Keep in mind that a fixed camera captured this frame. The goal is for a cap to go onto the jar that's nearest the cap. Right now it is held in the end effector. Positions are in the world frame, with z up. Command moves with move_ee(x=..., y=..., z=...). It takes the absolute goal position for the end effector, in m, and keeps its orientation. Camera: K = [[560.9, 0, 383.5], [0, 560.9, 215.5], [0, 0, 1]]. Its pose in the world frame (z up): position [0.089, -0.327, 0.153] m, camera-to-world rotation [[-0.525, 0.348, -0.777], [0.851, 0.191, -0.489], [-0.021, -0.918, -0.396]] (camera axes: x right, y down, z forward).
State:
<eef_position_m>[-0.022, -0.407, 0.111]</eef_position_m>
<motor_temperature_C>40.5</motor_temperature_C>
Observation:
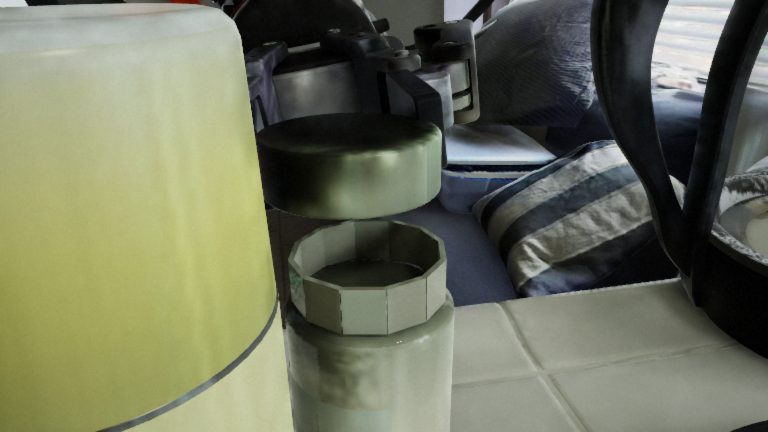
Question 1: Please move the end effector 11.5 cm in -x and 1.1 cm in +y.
move_ee(x=-0.137, y=-0.396, z=0.111)
